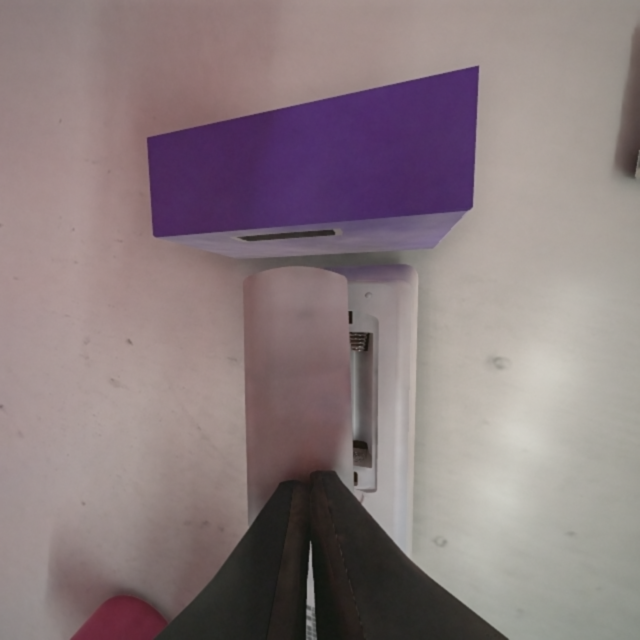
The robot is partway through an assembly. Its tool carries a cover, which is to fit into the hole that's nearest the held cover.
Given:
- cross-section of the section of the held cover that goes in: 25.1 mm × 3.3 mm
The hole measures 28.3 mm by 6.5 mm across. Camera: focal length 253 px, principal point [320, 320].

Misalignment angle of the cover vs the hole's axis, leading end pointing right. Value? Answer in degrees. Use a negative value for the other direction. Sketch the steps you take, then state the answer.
Leading end at [295, 267]
50 mm back along its center line: [301, 473]
If it were straight, that would be at [298, 460]
The difference has a component of 2.0 px right
At about 4.0 px/mm, that's 2.0 / 4.0 = 0.5 mm
Its rear end leans asin(0.5 / 50) = 1° that way, so its leading end points left
Answer: -1
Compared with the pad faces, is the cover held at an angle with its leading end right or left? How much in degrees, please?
1 deg left
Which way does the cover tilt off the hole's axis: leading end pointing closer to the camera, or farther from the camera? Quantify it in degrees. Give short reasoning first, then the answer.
Leading end at [295, 267]
50 mm back along its center line: [301, 473]
If it were straight, that would be at [298, 460]
The difference has a component of 14.3 px closer to the camera
At about 2.63 px/mm, that's 14.3 / 2.63 = 5.4 mm
Its rear end leans asin(5.4 / 50) = 6° that way, so its leading end points farther from the camera
Answer: 6 deg farther
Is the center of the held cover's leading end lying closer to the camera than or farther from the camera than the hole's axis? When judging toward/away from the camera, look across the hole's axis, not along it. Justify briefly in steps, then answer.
Leading end at [295, 267], hole at [285, 235]
Gap along the axis ≈ 10.0 mm
Pushed straight in, it lands at [294, 225]
Its miss has a component of 10.6 px closer to the camera
Scale that way ≈ 1.0 px/mm
Offset = 10.6 / 1.0 = 10.6 mm
Answer: Closer
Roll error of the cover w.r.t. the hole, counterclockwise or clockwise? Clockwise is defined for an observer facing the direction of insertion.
Clockwise
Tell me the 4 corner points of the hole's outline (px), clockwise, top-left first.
[235, 236], [332, 229], [337, 235], [247, 241]
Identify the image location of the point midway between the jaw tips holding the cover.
[309, 500]
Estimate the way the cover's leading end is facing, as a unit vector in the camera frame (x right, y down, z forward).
[-0.03, -1.00, 0.02]
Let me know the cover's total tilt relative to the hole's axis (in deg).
6
